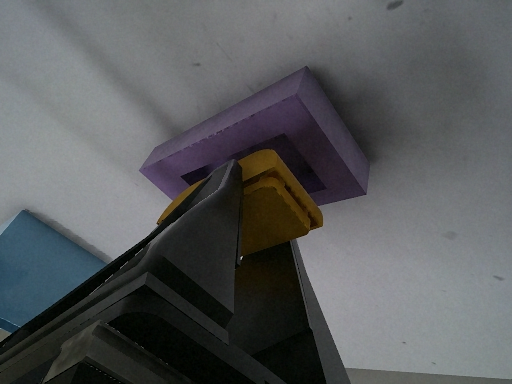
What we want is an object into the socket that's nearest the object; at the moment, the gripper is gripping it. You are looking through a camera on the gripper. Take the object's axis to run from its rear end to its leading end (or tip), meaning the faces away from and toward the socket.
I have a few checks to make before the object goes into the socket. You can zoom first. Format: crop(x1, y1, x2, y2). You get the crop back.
crop(130, 0, 420, 290)
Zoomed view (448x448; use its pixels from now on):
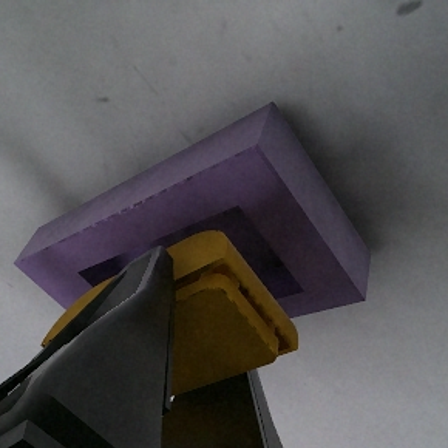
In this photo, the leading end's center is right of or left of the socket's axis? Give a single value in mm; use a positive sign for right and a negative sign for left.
+0.6
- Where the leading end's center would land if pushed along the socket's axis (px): (185, 279)
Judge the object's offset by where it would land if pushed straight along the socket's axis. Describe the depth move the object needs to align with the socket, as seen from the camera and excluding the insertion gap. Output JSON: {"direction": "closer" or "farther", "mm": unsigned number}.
{"direction": "farther", "mm": 1.5}
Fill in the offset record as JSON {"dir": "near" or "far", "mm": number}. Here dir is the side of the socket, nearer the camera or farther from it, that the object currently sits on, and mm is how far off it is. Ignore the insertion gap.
{"dir": "near", "mm": 1.5}
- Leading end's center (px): (176, 300)
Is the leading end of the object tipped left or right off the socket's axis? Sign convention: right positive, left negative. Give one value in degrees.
-2.1
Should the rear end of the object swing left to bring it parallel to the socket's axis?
Yes
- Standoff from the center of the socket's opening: 8.7 mm
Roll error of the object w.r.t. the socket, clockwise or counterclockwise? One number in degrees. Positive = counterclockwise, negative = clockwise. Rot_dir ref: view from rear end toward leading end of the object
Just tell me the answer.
+0.9
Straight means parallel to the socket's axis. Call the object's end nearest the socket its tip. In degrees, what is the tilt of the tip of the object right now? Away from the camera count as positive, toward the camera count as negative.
+9.8°
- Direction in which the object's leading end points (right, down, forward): [0.20, -0.64, 0.74]
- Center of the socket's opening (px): (182, 281)
